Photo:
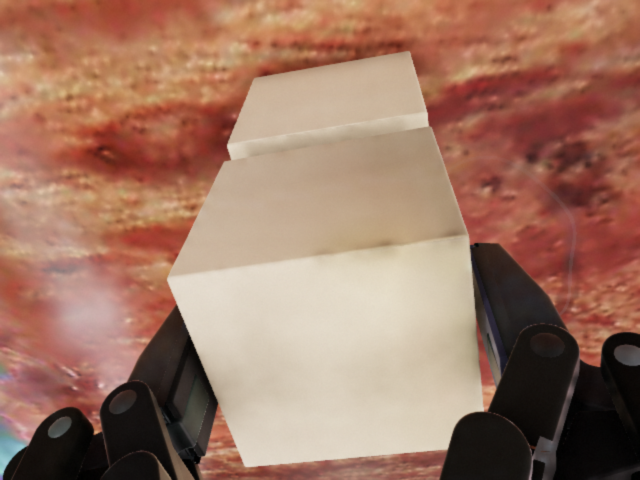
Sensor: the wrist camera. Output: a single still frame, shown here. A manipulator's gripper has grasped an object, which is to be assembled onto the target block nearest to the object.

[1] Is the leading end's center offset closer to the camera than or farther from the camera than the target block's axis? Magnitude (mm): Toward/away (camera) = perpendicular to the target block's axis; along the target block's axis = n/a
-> Farther, 1 mm

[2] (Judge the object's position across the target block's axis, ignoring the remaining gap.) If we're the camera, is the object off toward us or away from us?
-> away from us

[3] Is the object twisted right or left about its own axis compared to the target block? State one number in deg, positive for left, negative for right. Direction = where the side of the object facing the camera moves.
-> 1

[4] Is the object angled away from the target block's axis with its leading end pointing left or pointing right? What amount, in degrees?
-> Right, 1 deg

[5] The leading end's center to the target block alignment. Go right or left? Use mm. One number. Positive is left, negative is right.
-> 1

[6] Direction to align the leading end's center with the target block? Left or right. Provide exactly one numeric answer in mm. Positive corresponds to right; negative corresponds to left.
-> -1

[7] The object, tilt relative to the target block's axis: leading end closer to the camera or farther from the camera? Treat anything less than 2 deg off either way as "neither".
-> Farther

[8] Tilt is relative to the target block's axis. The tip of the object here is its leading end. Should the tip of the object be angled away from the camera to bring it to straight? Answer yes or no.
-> no

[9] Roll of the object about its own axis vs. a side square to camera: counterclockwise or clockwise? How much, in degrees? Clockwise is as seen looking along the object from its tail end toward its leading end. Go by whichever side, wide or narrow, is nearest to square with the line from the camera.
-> Counterclockwise, 13 deg

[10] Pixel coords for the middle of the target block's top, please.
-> (341, 215)

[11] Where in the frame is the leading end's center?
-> (343, 232)

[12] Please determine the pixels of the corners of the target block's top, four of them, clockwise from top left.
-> (224, 144), (429, 111), (442, 277), (272, 298)

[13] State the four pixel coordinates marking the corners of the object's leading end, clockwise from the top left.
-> (223, 160), (431, 124), (450, 296), (273, 318)

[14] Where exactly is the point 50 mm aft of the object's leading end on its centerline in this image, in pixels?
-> (338, 341)

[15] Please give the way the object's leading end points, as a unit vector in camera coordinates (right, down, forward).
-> [0.06, -0.52, 0.85]

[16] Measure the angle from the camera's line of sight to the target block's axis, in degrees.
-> 33 deg

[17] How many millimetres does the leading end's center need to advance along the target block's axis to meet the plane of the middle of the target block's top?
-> 8 mm

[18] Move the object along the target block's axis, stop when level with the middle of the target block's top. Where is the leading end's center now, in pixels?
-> (343, 218)
